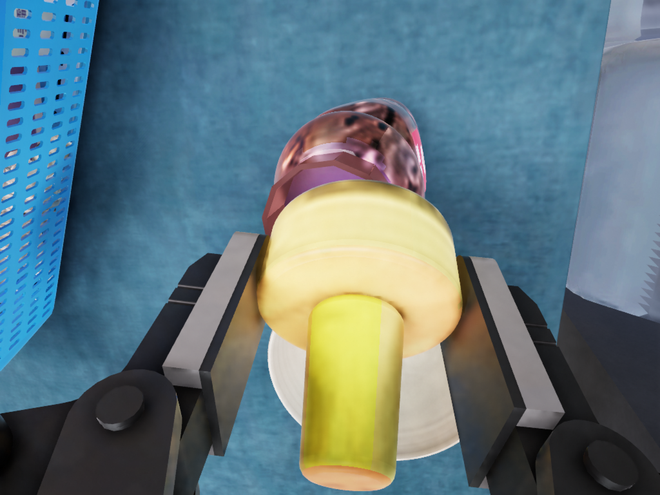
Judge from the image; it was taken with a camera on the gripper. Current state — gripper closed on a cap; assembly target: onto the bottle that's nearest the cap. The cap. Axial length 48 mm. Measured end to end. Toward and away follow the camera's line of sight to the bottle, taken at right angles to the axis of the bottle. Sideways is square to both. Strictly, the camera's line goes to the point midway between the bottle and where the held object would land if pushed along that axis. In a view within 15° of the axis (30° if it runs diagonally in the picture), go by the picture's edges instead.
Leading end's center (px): (360, 246)
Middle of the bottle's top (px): (326, 228)
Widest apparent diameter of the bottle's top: 134 px
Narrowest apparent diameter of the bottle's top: 125 px
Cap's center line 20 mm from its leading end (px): (355, 321)
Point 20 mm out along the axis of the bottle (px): (308, 258)
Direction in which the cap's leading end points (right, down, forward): [0.10, -0.74, 0.67]
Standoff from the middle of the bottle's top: 1.0 cm
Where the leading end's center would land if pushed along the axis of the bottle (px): (365, 232)
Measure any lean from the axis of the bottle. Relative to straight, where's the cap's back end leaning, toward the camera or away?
It's leaning away from the camera.
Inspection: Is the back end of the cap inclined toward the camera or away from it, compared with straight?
The back end is inclined 23° away from the camera.
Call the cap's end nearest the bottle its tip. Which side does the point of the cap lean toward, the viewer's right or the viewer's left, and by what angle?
The viewer's left, 14°
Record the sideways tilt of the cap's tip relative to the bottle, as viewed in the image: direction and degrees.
Left, 14°
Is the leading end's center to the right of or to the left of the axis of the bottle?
Right
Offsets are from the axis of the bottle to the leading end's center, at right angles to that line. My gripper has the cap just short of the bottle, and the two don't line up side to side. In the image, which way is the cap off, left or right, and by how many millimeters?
Right, 9 mm
